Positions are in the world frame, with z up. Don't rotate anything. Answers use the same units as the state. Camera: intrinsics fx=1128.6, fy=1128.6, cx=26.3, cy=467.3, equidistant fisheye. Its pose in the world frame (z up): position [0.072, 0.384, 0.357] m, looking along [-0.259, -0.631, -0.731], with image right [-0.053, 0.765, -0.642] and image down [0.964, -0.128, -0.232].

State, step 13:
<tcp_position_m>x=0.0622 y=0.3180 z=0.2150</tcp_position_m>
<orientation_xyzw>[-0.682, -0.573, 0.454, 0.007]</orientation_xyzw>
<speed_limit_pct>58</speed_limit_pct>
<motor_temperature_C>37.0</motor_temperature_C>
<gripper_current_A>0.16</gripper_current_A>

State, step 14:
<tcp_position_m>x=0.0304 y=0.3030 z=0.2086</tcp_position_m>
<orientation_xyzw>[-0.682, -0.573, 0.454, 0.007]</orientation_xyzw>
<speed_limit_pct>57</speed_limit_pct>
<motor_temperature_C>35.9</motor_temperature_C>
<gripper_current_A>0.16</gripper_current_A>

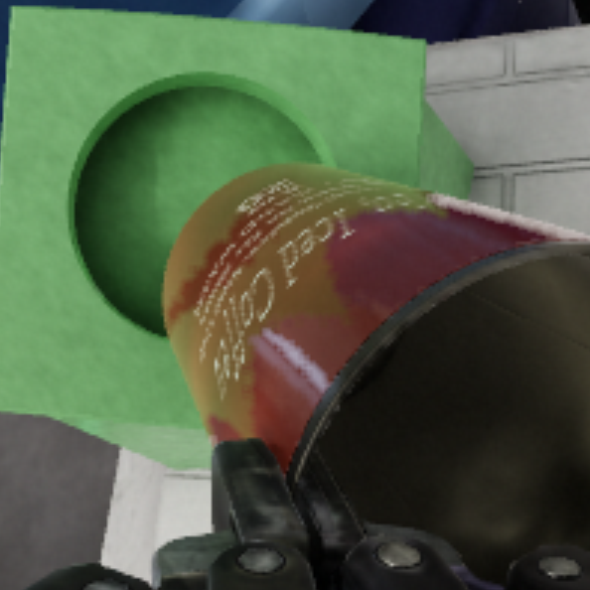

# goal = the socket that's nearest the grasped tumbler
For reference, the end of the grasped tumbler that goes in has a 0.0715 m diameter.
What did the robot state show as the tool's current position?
x=0.0304 y=0.3030 z=0.2086
